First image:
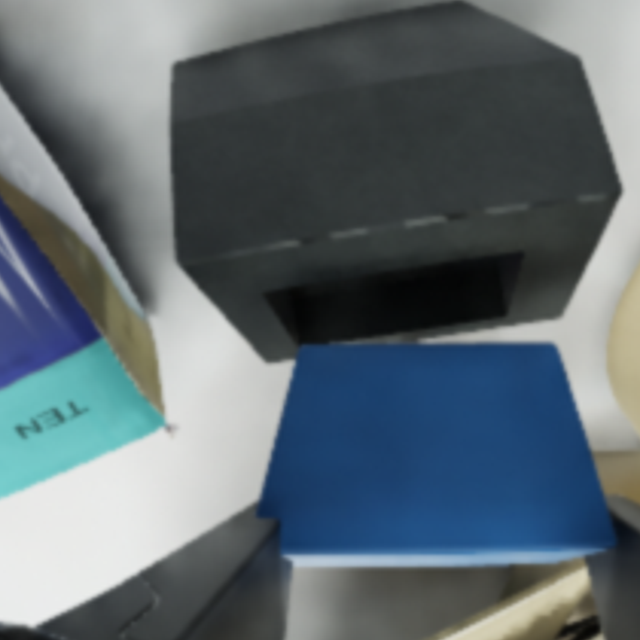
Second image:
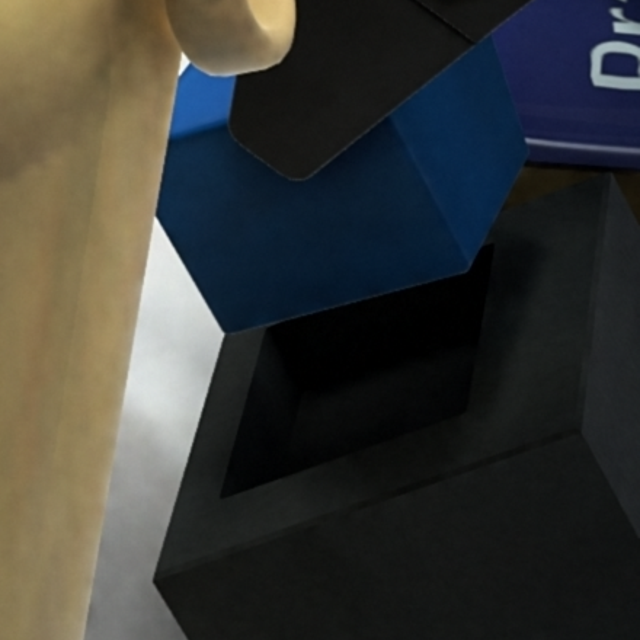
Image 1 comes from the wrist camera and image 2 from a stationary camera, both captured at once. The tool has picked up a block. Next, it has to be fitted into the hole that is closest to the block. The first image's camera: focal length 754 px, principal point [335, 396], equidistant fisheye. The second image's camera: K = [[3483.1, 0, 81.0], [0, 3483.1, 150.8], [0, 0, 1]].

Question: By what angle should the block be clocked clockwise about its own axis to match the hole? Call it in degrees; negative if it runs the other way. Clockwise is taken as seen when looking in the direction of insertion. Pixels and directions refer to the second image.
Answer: -5
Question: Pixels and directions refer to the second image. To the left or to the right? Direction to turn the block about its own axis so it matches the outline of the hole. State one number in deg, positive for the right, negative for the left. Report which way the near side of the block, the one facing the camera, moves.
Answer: 5
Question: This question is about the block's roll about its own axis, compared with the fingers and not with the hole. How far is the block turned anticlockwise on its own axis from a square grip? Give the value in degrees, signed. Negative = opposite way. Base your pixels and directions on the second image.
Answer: 0
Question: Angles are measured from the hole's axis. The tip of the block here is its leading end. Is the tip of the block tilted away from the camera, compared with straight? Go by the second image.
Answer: No
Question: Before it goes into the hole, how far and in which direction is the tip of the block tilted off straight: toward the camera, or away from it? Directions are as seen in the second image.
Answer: 5° toward the camera
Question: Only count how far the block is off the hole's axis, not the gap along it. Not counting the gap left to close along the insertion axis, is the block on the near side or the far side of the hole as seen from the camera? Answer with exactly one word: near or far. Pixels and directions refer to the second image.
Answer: near
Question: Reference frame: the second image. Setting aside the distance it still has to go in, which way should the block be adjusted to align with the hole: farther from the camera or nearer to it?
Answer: Farther
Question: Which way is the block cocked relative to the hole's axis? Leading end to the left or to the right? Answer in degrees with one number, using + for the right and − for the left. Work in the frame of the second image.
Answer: -6
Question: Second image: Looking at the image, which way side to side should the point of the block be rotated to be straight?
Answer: Right
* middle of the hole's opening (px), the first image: [398, 305]
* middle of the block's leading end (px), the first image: [422, 376]
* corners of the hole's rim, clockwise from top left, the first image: [260, 292], [525, 250], [506, 317], [299, 349]
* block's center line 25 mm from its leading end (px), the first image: [426, 536]
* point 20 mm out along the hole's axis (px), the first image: [415, 415]
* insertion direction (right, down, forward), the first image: [-0.13, -0.97, 0.22]
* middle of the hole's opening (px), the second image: [360, 367]
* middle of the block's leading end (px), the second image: [380, 244]
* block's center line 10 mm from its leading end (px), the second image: [350, 174]
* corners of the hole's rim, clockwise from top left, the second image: [265, 327], [495, 241], [466, 412], [218, 500]
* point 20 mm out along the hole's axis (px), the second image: [289, 242]
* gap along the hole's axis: 1.6 cm
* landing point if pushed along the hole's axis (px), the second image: [437, 347]
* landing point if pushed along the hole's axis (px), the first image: [406, 281]
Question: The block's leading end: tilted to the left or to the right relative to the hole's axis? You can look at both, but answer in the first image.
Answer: right
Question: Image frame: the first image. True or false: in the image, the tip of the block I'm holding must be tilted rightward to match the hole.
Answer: False
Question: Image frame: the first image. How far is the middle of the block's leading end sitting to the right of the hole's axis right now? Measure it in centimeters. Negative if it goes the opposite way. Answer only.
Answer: 0.2
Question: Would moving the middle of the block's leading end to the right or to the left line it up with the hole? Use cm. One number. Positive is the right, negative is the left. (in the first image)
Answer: -0.2
